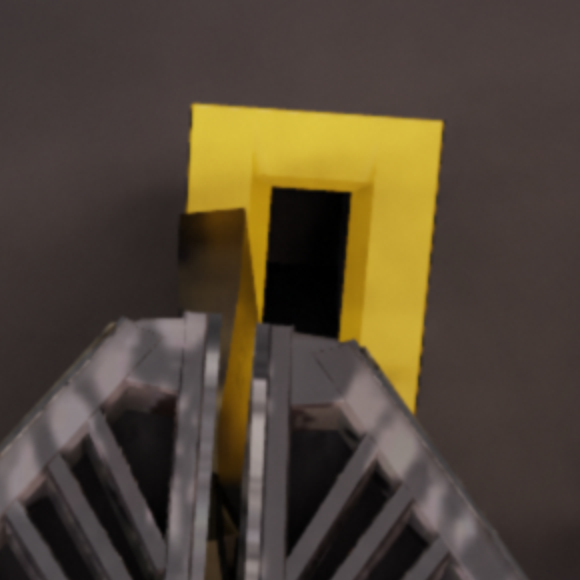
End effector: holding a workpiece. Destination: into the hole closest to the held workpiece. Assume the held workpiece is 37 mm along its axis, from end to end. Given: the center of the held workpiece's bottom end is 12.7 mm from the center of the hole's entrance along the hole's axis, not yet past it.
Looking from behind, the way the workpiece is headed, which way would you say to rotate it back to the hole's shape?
Clockwise.

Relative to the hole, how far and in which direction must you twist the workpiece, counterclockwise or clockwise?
Twist it 10.1° clockwise.

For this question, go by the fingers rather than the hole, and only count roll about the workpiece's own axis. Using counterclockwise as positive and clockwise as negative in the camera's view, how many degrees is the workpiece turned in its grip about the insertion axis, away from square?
+10.2°

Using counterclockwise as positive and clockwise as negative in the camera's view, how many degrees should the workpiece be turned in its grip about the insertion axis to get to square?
-10.2°

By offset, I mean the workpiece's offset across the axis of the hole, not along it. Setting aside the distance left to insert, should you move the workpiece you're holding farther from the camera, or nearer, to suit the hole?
Farther

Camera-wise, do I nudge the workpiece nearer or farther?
farther

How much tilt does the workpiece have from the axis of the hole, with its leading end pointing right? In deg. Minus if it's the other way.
-1.5

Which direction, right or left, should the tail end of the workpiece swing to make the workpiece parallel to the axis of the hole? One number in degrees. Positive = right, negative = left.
-1.5

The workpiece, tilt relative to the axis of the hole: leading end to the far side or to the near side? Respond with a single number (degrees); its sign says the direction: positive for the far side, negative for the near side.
+0.3

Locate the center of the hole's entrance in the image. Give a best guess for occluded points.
(304, 278)

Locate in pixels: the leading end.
(222, 288)

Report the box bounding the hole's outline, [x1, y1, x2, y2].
[245, 181, 366, 371]

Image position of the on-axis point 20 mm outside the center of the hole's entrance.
(302, 411)

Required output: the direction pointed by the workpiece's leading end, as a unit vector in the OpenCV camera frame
[0.02, -0.34, 0.94]

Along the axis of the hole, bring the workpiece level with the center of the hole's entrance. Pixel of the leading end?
(229, 211)

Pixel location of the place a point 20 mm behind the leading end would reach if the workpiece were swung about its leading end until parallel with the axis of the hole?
(208, 436)
